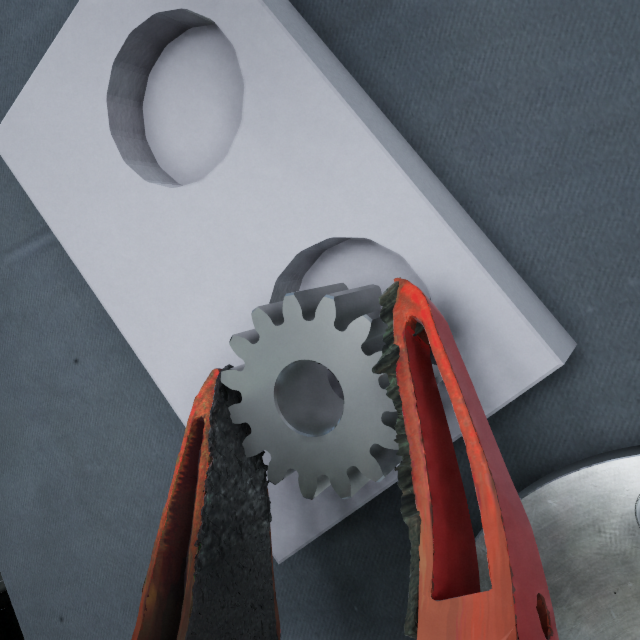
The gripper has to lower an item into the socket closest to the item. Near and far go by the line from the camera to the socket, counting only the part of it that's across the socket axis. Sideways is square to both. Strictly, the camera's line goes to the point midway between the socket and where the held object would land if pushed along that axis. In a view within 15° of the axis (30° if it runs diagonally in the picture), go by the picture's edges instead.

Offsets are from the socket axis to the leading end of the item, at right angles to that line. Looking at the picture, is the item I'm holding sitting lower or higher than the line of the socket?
lower
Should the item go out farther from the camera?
Yes
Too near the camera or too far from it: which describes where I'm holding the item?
Too near the camera.
